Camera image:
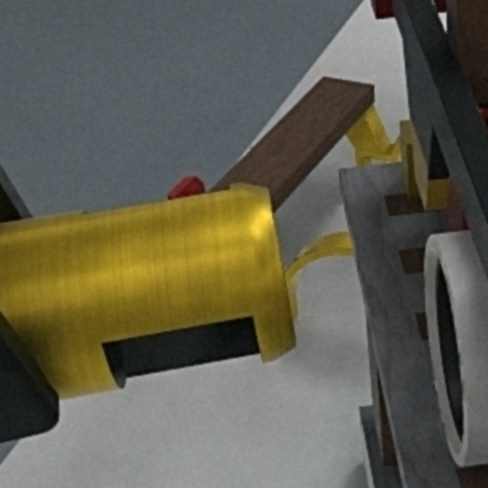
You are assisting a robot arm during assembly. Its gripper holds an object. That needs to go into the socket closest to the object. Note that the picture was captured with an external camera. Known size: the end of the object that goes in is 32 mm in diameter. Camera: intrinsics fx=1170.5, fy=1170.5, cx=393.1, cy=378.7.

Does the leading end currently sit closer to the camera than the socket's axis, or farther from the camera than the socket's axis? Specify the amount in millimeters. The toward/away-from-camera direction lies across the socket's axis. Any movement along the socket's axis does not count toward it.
Can't tell exactly from this view: probably between 3 mm farther and 13 mm farther. A closer look or another angle would help.
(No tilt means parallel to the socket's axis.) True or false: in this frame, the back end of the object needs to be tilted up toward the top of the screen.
True
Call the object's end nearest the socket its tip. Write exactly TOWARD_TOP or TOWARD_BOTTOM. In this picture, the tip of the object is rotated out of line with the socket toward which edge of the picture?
TOWARD_TOP
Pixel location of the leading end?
(282, 268)
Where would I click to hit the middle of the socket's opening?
(445, 350)
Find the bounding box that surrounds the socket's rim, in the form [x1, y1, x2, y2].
[428, 251, 464, 447]
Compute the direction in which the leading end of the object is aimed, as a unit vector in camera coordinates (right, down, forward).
[0.98, -0.18, 0.09]
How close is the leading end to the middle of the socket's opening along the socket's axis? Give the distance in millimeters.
26 mm
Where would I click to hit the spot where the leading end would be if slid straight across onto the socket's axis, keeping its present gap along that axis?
(296, 371)
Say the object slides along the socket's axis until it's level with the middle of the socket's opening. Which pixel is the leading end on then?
(428, 248)
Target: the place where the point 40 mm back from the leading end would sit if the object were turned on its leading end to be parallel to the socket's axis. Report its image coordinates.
(55, 298)
